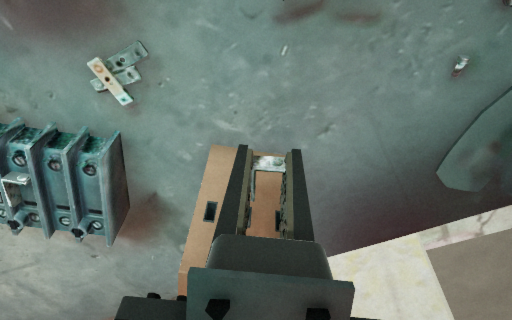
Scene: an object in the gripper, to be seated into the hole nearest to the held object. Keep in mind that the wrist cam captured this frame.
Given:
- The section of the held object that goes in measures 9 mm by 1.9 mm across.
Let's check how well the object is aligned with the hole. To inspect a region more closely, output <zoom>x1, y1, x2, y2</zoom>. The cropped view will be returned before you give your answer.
<zoom>210, 140, 310, 240</zoom>
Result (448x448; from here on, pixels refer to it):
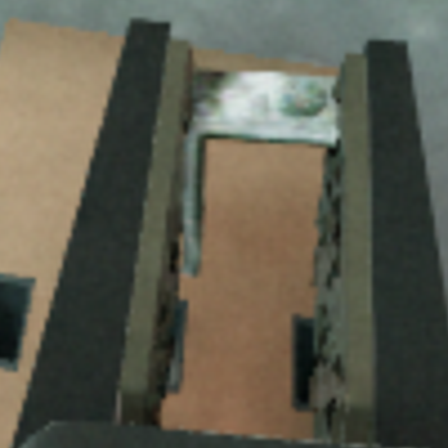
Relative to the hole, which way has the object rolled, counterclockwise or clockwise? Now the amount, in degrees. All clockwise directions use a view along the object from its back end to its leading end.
Clockwise, 1°
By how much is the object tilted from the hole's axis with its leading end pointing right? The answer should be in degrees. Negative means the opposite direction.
+7
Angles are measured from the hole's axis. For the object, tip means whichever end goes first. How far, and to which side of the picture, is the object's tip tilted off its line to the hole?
7° to the right
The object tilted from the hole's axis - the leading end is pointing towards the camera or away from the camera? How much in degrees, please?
0°
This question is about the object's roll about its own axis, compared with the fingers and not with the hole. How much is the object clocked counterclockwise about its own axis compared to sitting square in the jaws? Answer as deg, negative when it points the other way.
0
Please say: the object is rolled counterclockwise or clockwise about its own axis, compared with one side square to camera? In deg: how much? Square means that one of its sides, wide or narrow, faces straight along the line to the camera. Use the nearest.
Clockwise, 3°
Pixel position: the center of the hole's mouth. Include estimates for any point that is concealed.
(160, 342)
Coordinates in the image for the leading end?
(193, 256)
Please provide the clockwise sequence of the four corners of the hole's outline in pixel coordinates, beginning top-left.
(144, 302), (183, 307), (176, 384), (136, 378)
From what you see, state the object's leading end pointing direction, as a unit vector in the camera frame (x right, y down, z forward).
[-0.03, 0.79, 0.61]
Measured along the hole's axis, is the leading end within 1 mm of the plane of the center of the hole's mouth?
No
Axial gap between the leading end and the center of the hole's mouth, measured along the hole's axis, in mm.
14.3 mm
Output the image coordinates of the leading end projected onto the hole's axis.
(177, 253)
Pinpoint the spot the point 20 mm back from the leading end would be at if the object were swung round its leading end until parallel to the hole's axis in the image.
(221, 115)
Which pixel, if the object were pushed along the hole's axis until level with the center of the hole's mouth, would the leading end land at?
(175, 345)
